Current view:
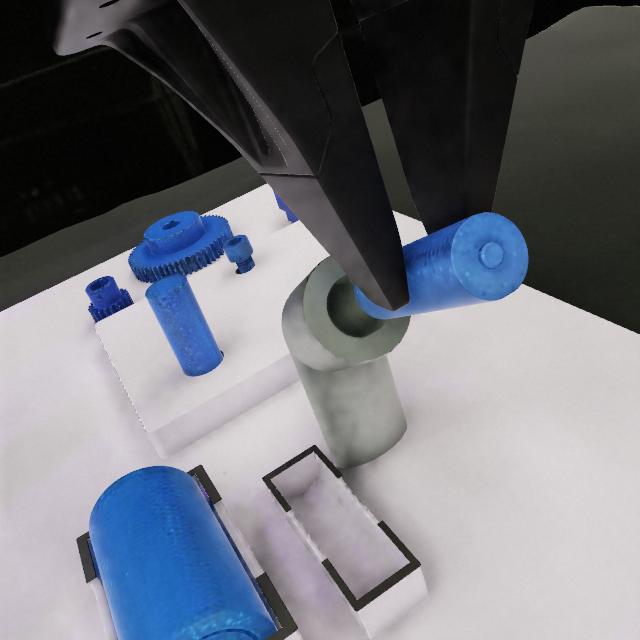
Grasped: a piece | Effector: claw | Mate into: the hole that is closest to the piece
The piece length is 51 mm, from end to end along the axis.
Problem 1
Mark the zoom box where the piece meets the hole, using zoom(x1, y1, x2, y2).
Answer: zoom(260, 140, 520, 400)
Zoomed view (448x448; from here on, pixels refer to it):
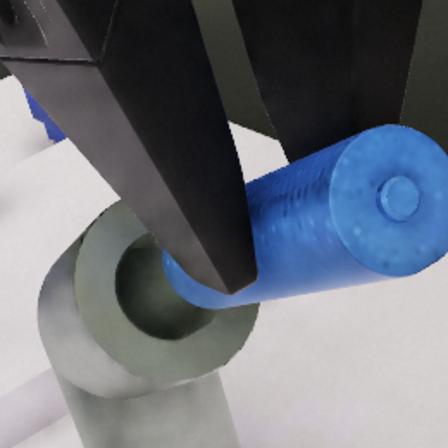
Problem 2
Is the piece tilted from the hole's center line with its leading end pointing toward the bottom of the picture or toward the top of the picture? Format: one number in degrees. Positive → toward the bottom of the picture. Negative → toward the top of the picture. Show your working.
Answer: Leading end at (210, 256)
50 mm back along its center line: (401, 199)
If it were straight, that would be at (380, 148)
The difference has a component of 48.5 px toward the bottom of the picture
At about 10.25 px/mm, that's 48.5 / 10.25 = 4.7 mm
Its rear end leans asin(4.7 / 50) = 5° that way, so its leading end points toward the top of the picture
So: -5
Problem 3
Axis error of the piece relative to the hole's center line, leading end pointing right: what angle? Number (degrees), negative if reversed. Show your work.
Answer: Leading end at (210, 256)
50 mm back along its center line: (401, 199)
If it were straight, that would be at (380, 148)
The difference has a component of 21.0 px right
At about 9.71 px/mm, that's 21.0 / 9.71 = 2.2 mm
Its rear end leans asin(2.2 / 50) = 3° that way, so its leading end points left
So: -3
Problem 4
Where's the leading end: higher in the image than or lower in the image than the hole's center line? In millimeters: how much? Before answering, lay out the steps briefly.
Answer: Leading end at (210, 256), hole at (169, 284)
Gap along the axis ≈ 4.1 mm
Pushed straight in, it lands at (200, 262)
Its miss has a component of 23.4 px toward the top of the picture
Scale that way ≈ 6.98 px/mm
Offset = 23.4 / 6.98 = 3.4 mm
So: higher, 3.4 mm
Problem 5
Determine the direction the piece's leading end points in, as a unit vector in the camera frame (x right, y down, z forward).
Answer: [-0.27, 0.06, 0.96]
